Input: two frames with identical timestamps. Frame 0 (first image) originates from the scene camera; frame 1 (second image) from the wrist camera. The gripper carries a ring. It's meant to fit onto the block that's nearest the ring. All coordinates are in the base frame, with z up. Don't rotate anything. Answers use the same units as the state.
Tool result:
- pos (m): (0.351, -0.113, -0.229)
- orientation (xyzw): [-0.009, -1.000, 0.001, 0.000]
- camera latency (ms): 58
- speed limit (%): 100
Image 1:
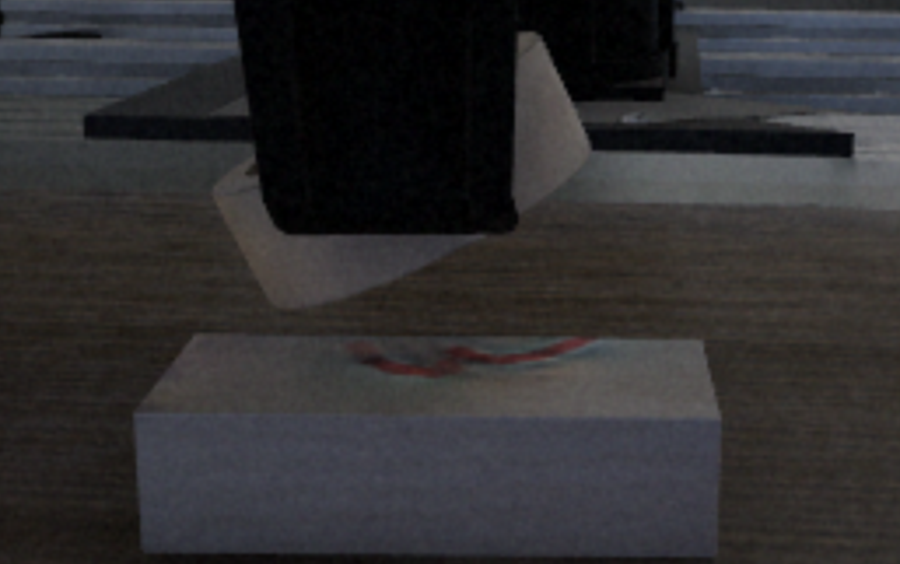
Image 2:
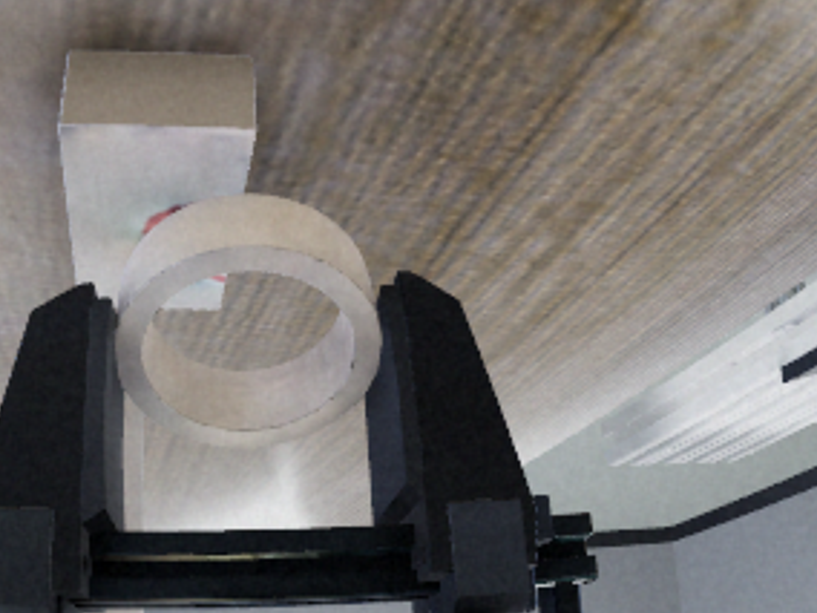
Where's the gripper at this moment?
(0.351, -0.113, -0.229)
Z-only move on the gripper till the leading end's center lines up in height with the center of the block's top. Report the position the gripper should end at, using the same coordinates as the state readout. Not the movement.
(0.351, -0.113, -0.242)
